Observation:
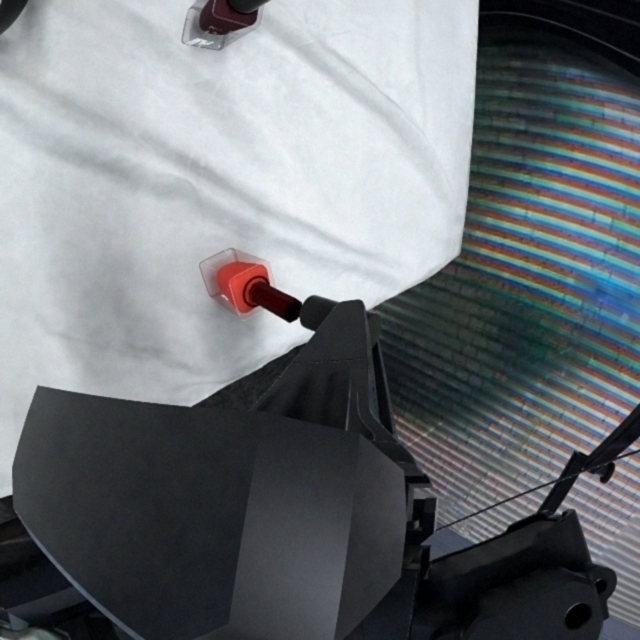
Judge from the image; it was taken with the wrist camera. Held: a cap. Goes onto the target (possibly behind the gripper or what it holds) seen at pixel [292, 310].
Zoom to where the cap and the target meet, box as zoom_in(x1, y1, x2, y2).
zoom_in(240, 250, 380, 390)
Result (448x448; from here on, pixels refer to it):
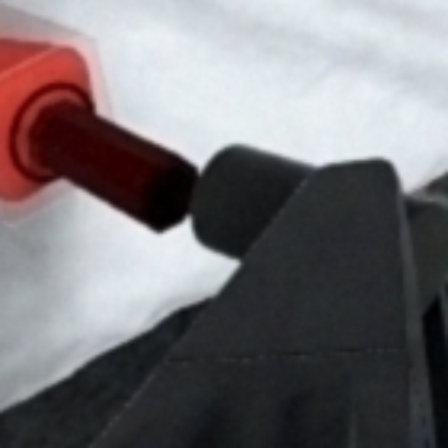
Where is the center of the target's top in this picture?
(168, 194)
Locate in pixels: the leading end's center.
(227, 197)
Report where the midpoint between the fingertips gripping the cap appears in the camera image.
(368, 204)
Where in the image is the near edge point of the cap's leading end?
(195, 179)
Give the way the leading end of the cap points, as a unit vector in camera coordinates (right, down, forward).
[-0.76, -0.27, 0.59]
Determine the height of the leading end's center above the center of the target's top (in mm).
6 mm
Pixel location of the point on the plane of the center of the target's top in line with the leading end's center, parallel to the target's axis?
(200, 183)
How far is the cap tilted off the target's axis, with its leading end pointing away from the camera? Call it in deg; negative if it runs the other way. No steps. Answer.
-3
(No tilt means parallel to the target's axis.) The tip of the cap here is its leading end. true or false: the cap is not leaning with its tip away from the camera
true
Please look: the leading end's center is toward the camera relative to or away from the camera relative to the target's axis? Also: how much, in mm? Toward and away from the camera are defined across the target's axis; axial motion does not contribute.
away, 5 mm
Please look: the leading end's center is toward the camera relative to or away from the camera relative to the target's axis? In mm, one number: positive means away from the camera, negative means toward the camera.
+5
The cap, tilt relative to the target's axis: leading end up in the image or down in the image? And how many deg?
down, 6°
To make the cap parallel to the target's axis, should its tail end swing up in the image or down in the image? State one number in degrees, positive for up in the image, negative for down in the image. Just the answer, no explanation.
-6
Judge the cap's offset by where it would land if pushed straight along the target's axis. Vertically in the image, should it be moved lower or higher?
Lower
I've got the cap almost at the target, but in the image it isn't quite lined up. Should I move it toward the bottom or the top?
bottom
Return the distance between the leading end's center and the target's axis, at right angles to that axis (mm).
6 mm
